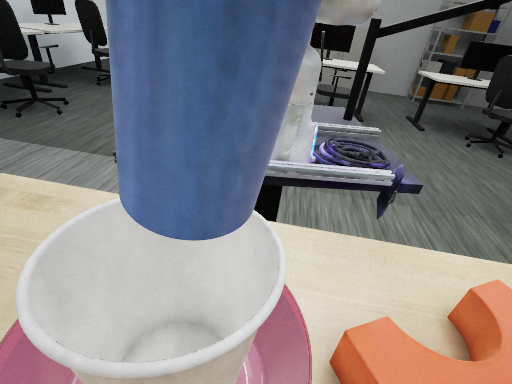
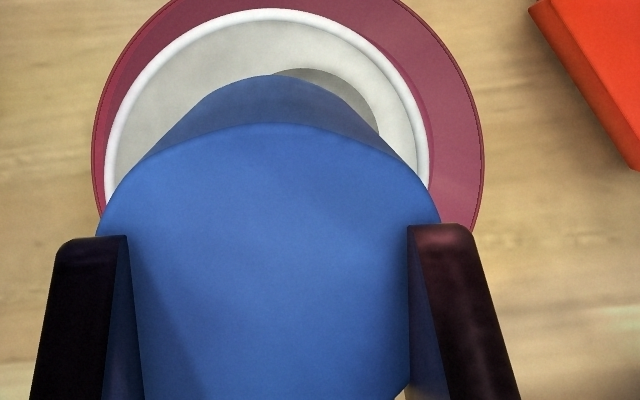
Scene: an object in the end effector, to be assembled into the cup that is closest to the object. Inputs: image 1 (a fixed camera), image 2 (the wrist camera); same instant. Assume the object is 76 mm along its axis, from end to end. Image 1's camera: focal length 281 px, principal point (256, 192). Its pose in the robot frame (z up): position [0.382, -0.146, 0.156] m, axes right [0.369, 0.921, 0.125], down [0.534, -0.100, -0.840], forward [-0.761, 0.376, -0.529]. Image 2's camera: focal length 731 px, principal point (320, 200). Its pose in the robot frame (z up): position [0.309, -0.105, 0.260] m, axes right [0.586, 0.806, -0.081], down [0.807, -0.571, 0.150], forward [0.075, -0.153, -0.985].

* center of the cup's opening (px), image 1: (168, 249)
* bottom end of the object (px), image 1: (191, 191)
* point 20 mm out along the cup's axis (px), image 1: (165, 200)
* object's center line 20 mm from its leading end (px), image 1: (200, 134)
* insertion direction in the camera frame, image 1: [-0.12, 0.84, 0.53]
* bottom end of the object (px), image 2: (273, 165)
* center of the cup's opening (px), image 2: (262, 176)
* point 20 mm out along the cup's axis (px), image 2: (247, 187)
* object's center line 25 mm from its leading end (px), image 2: (276, 191)
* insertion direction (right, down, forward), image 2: [0.08, -0.15, 0.99]
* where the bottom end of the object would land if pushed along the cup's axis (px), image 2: (286, 155)
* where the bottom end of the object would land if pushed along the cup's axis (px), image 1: (191, 244)

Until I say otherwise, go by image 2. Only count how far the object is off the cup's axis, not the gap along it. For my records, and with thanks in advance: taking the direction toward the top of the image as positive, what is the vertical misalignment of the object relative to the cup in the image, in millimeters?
+5.1 mm

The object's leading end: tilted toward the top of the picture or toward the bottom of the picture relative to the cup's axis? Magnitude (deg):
5° up

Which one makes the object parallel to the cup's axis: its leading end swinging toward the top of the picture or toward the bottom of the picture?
down

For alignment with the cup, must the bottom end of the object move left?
yes

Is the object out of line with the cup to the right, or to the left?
right

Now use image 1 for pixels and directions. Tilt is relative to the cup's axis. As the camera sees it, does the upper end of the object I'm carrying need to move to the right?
No

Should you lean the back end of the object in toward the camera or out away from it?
away
